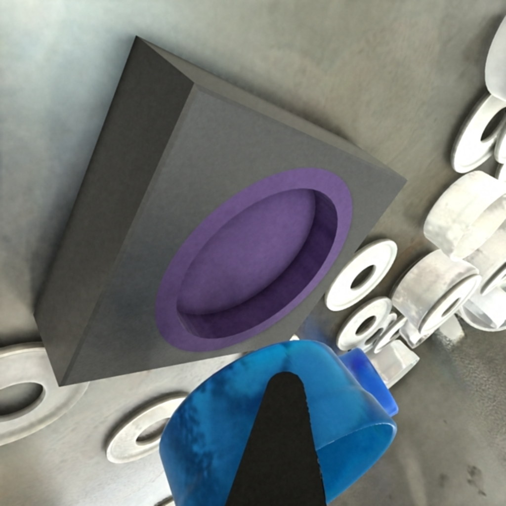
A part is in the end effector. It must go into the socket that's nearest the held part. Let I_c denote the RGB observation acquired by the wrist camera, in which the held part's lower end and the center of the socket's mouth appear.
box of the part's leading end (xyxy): [158, 335, 328, 459]
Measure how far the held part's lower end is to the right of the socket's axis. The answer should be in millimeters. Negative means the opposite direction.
-27.4
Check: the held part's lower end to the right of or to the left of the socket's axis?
left
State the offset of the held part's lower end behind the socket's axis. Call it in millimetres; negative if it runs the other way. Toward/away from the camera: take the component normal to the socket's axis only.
10.2
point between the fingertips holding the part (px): [287, 366]
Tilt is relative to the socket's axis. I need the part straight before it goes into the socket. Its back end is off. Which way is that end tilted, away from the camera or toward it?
Toward the camera.
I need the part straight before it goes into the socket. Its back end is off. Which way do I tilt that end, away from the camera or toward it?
Away from the camera.
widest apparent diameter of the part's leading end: 194 px
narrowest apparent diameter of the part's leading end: 80 px
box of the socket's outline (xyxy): [176, 188, 337, 338]
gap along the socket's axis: 26.5 mm
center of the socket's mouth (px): [263, 270]
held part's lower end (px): [250, 401]
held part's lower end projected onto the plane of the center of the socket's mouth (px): [206, 335]
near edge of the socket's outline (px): [234, 215]
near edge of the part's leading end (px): [213, 368]
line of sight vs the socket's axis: 59 degrees
